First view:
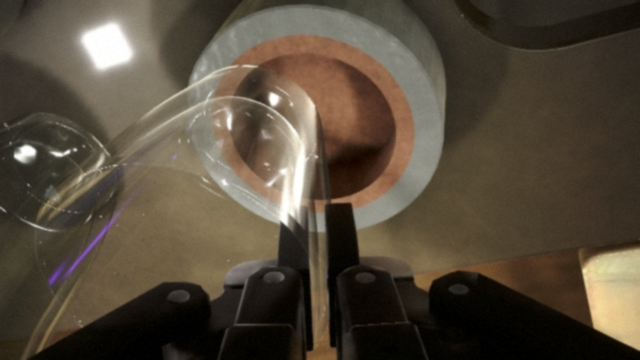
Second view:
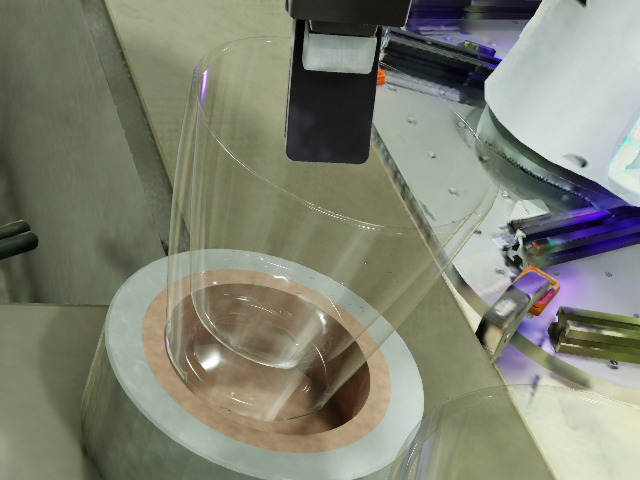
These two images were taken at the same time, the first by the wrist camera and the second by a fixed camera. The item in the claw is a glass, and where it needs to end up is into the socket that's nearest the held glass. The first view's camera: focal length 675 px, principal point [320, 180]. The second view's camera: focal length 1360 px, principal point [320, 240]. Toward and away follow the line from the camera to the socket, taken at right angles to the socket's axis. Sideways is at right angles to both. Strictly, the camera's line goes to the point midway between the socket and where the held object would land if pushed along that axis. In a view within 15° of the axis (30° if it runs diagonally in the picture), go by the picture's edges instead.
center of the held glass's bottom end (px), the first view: [254, 125]
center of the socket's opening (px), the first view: [311, 131]
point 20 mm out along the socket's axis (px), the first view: [300, 162]
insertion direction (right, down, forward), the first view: [0.17, -0.57, 0.81]
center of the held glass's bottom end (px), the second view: [249, 359]
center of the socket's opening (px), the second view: [269, 355]
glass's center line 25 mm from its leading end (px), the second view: [280, 289]
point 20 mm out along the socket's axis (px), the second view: [290, 302]
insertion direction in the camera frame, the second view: [-0.31, 0.76, 0.57]
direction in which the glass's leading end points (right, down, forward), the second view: [-0.34, 0.75, 0.56]
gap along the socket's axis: 11 mm
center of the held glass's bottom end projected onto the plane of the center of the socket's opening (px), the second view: [237, 389]
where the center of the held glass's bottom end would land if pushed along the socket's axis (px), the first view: [262, 109]

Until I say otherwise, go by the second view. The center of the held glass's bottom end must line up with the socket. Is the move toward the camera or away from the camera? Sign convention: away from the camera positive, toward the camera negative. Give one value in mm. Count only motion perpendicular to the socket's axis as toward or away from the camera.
18

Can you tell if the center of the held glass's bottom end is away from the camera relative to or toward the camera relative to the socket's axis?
toward

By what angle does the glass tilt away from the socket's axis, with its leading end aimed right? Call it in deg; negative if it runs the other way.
-2.1

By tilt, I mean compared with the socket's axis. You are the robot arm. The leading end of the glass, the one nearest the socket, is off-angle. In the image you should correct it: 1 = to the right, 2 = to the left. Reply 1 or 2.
1

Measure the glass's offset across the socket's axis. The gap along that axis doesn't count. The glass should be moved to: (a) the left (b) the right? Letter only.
b
